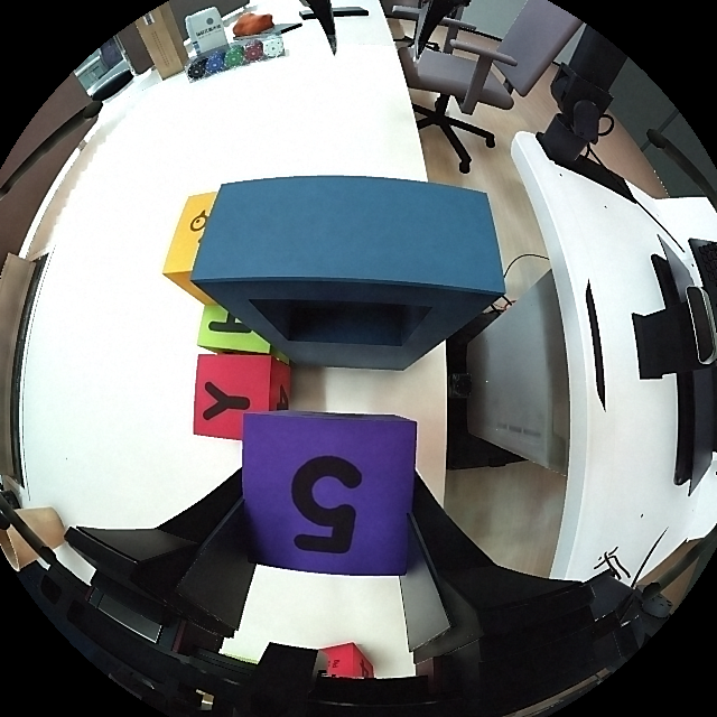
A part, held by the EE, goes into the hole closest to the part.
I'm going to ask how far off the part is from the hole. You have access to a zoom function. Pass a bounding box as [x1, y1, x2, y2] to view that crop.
[130, 150, 550, 570]
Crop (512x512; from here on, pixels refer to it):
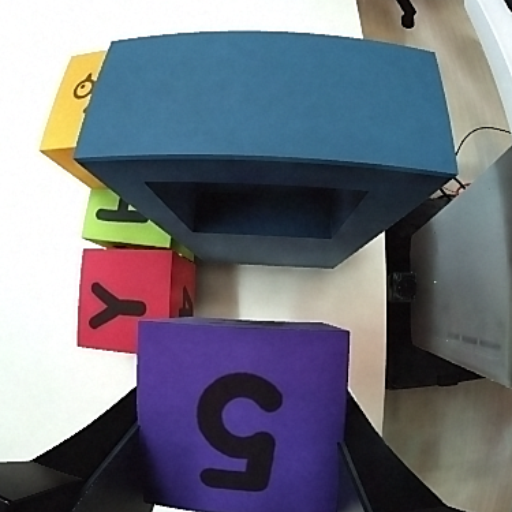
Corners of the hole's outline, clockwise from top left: x=143, y=181, x=369, y=191, x=331, y=239, x=192, y=232
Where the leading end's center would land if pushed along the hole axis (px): x=255, y=222
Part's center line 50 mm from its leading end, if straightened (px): x=243, y=475
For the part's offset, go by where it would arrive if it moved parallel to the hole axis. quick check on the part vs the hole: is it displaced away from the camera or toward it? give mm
away from the camera, 7 mm
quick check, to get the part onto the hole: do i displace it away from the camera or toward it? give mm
toward the camera, 7 mm
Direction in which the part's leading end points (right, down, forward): [0.03, -0.99, 0.16]
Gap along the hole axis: 31 mm
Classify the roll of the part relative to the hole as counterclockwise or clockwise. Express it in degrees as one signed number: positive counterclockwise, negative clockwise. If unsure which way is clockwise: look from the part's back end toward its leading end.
1.3
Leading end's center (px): x=250, y=322
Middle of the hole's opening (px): x=258, y=216
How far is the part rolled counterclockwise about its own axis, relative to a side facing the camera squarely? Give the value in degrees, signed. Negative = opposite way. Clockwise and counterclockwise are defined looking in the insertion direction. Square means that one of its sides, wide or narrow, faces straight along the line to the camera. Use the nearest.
5.1
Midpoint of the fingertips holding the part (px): x=250, y=372
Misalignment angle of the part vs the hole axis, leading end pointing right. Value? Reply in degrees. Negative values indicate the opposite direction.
-0.8
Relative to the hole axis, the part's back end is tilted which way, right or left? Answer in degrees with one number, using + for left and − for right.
-0.8
